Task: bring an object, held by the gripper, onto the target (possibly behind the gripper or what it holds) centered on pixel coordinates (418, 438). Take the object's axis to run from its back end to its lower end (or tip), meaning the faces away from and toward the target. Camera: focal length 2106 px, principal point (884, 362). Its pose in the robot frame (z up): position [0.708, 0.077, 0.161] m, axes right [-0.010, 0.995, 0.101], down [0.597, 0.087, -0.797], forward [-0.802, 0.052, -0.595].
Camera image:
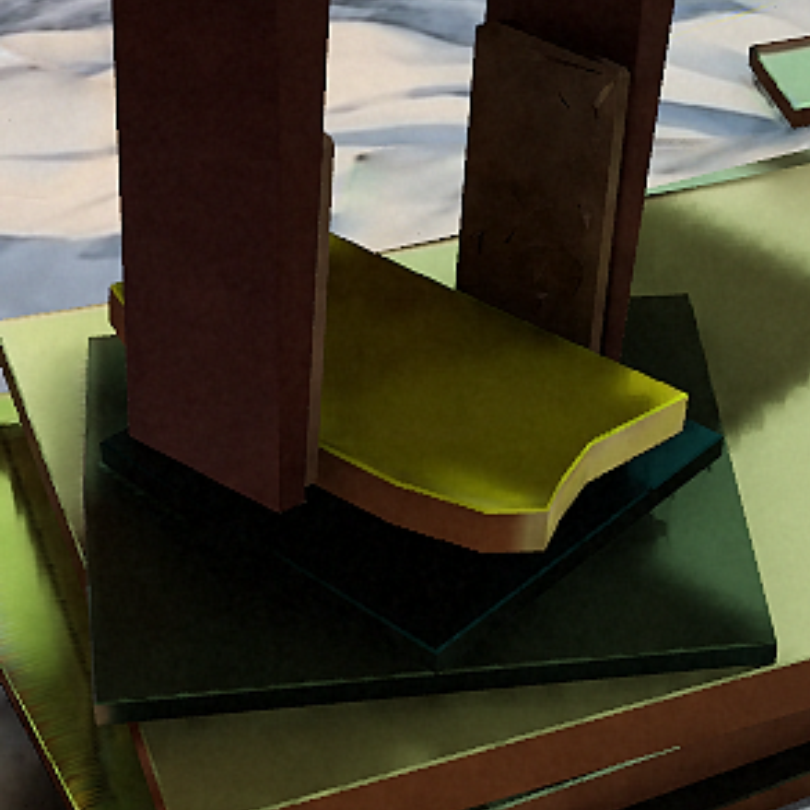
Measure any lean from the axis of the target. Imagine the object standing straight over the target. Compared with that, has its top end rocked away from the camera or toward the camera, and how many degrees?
Away from the camera, 12 degrees.

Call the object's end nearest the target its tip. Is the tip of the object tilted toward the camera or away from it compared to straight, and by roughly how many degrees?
Toward the camera, 12°

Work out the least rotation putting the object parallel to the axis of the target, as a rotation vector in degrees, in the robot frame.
[4, 13, 0]

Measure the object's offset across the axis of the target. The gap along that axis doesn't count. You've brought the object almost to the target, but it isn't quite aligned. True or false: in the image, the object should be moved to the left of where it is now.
False

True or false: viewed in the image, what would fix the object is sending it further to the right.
True

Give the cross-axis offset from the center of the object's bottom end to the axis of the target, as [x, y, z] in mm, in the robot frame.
[-8.2, 1.3, 0.0]

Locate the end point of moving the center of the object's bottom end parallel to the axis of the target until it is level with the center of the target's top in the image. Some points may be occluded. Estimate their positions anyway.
(395, 480)

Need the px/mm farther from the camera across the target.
5.1

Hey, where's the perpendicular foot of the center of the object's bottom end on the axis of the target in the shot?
(415, 357)

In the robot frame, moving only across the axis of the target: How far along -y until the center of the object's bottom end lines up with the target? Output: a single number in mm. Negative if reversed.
-1

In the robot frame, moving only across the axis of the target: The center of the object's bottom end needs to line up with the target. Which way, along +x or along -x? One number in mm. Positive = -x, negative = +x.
8

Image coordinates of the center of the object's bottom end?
(391, 399)

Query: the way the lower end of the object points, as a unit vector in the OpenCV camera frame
[-0.17, 0.90, 0.39]

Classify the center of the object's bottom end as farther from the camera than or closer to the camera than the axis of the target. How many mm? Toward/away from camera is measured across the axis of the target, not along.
8 mm closer

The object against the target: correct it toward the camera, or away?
away
